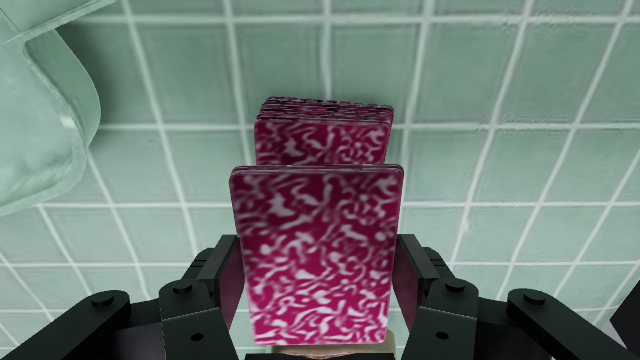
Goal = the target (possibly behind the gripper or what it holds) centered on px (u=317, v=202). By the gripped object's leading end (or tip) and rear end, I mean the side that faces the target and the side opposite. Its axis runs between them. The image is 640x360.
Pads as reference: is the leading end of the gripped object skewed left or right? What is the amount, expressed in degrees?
Unclear from this view: probably between 15.0 degrees left and 20.0 degrees right. I'd look again from closer, or from another side.
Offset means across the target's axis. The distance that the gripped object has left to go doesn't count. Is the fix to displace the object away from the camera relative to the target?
Yes
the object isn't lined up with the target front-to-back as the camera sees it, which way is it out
forward, toward the camera
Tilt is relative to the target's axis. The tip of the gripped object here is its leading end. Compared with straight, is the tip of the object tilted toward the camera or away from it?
The tip is tilted 6.3° away from the camera.
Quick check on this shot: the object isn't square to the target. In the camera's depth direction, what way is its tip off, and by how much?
Away from the camera, 6.3°
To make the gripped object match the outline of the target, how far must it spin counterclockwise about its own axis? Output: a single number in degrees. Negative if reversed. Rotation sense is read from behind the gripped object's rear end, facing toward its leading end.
-3.2
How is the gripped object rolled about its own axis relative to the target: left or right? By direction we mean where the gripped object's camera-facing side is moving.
Left
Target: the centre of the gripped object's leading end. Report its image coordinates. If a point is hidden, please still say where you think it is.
x=318, y=265
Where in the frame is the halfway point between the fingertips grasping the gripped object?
x=318, y=261
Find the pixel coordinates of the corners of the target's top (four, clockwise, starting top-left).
x=252, y=119, x=391, y=124, x=366, y=264, x=261, y=261
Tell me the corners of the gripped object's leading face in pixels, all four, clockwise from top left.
x=229, y=165, x=405, y=163, x=384, y=338, x=255, y=340
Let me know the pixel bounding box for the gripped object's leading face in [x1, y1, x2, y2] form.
[229, 163, 405, 340]
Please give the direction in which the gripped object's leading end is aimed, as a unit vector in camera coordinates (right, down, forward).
[-0.01, -0.53, 0.85]
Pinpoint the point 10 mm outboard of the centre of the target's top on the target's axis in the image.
x=317, y=216
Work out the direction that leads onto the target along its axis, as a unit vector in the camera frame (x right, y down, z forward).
[-0.01, -0.62, 0.79]
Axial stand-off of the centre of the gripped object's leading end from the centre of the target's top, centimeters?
4.49 cm
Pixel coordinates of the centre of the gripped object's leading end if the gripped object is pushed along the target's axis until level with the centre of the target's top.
x=318, y=190
